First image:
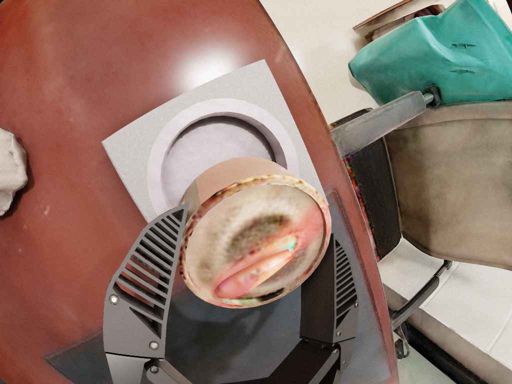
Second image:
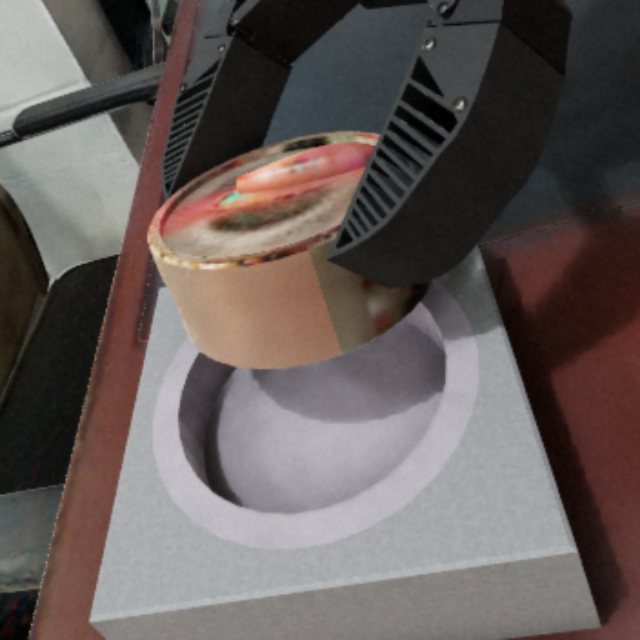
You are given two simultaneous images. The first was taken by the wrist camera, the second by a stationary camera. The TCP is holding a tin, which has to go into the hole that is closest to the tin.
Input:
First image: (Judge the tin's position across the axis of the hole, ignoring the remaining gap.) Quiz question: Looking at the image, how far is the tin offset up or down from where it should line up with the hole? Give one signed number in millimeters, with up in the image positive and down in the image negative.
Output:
-24.2 mm
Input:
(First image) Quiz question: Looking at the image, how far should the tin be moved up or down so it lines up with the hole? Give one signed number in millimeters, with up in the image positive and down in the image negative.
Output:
+24.2 mm
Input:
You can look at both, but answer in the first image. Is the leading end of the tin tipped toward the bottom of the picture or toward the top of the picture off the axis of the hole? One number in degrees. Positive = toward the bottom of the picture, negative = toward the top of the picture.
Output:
-12
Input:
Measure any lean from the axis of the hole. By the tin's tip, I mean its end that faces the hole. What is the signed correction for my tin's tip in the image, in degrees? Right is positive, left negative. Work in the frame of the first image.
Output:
3°
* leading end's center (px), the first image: [242, 220]
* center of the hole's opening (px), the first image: [226, 177]
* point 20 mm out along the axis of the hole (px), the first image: [233, 183]
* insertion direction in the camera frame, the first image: [-0.28, -0.19, 0.94]
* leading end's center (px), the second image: [307, 284]
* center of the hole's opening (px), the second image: [305, 375]
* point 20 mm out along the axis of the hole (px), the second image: [280, 327]
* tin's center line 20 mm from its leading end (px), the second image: [288, 227]
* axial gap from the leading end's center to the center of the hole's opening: 9.4 mm
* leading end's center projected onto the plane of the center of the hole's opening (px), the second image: [317, 305]
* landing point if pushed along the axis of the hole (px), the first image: [239, 216]
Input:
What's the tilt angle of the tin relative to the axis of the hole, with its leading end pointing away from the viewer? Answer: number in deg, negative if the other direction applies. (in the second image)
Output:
-11
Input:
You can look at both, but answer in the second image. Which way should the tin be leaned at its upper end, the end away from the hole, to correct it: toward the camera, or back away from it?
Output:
Toward the camera
